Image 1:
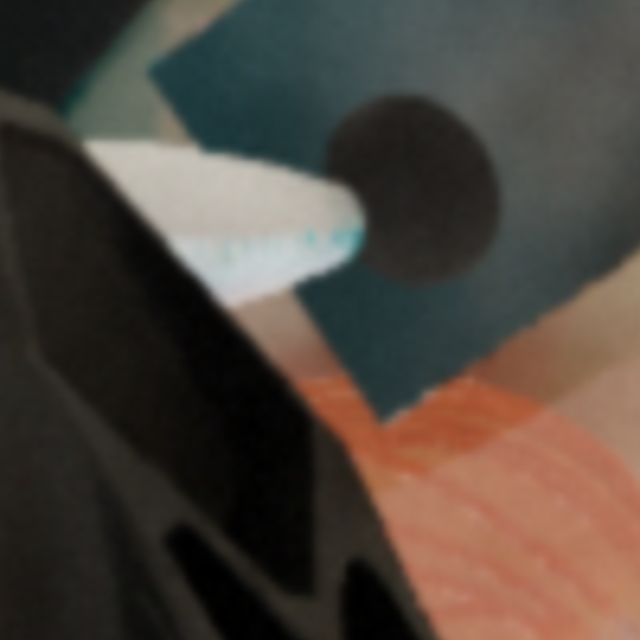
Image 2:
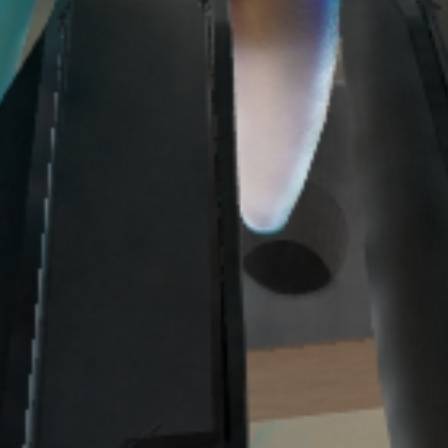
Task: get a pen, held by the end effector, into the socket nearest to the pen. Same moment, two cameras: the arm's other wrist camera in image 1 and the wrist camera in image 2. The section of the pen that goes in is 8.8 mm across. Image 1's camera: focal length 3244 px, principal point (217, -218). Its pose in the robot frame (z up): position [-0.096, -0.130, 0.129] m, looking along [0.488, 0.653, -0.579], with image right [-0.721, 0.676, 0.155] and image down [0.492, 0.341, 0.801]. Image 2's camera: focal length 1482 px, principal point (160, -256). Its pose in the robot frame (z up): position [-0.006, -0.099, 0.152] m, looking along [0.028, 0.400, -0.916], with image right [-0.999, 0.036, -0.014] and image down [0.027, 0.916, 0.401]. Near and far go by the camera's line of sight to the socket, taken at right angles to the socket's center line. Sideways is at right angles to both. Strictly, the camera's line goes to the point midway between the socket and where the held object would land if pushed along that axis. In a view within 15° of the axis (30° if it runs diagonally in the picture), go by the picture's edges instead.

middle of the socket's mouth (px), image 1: (410, 190)
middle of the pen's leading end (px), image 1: (338, 223)
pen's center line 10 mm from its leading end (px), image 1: (224, 230)
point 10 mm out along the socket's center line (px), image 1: (319, 242)
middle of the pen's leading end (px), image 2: (264, 217)
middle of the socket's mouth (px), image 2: (290, 234)
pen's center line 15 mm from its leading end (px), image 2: (271, 115)
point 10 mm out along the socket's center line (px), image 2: (294, 199)
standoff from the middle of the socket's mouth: 4 mm
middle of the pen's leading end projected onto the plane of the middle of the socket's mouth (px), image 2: (263, 230)
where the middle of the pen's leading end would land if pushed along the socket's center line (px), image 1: (372, 203)
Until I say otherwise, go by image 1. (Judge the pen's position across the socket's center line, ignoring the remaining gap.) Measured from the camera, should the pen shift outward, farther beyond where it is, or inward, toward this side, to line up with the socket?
Inward
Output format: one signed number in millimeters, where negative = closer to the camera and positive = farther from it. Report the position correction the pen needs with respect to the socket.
-2
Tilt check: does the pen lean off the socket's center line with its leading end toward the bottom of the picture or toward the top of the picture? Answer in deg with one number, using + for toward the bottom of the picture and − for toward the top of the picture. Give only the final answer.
13
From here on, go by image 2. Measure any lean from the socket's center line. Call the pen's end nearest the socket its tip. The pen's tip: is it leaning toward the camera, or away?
toward
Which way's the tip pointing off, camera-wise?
Toward the camera.
